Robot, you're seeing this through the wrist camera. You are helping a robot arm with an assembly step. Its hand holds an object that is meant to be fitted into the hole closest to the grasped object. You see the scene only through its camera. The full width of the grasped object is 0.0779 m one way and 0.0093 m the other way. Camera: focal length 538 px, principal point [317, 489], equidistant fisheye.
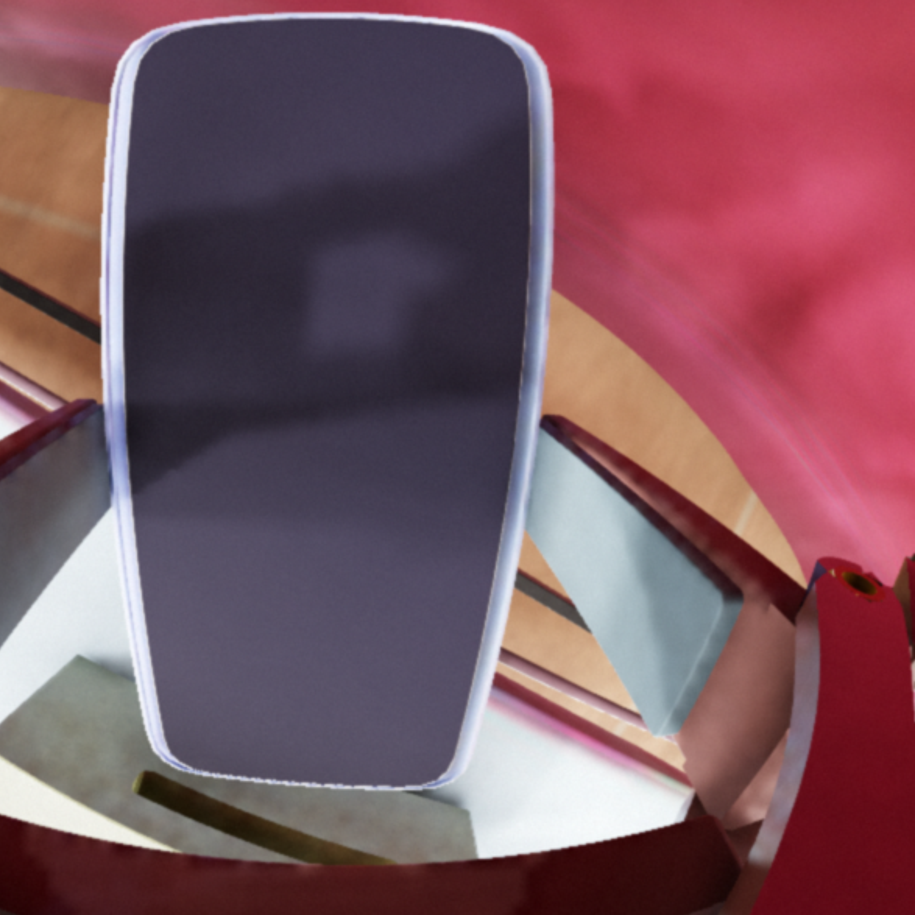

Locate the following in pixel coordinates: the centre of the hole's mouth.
[271, 835]
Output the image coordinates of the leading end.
[307, 776]
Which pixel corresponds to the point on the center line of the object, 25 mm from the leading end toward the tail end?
[309, 703]
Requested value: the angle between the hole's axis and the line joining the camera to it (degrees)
43
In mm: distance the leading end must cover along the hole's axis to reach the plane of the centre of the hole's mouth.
25.4 mm
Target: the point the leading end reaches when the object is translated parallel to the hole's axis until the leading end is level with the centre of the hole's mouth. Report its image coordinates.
[273, 835]
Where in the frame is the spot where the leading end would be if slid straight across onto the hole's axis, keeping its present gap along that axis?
[304, 776]
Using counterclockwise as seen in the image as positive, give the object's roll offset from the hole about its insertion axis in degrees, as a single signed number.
4
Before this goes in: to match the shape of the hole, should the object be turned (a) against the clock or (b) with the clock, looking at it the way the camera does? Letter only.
b
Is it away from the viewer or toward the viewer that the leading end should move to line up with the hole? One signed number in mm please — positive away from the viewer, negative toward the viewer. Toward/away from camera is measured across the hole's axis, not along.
-0.3
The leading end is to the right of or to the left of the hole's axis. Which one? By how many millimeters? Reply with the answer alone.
0.6 mm right
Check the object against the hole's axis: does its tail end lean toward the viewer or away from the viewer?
Toward
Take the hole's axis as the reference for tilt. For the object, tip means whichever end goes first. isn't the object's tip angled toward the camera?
no
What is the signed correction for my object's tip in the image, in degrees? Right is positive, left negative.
-17°
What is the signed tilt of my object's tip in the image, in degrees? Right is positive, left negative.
17°
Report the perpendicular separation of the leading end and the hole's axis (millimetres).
0.6
